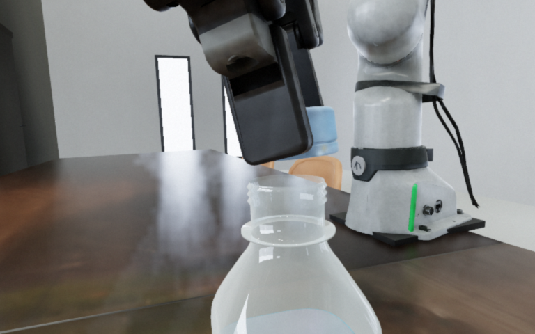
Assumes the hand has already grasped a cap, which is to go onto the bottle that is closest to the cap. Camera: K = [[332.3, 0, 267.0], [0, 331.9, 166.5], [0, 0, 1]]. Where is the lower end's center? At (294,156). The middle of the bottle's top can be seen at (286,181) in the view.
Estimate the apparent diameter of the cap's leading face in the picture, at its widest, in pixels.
88 px

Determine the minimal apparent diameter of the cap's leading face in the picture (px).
6 px

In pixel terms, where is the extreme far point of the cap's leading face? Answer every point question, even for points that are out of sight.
(294,153)

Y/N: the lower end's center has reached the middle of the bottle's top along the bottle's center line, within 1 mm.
No

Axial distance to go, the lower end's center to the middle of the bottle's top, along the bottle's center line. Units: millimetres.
7.9 mm

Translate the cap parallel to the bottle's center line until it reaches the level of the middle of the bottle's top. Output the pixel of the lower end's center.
(295,178)

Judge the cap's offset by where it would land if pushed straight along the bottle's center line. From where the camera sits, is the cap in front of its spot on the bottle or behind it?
behind

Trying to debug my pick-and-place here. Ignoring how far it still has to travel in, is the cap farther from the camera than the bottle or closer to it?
Farther

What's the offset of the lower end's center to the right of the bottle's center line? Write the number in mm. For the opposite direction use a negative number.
3.0

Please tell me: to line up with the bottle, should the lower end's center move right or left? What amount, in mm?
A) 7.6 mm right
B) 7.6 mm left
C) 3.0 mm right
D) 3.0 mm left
D

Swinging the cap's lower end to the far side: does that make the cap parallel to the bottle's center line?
Yes

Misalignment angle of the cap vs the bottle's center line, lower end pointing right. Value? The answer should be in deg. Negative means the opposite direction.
5

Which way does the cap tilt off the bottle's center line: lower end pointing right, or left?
Right

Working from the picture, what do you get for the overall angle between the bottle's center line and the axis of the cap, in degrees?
5°
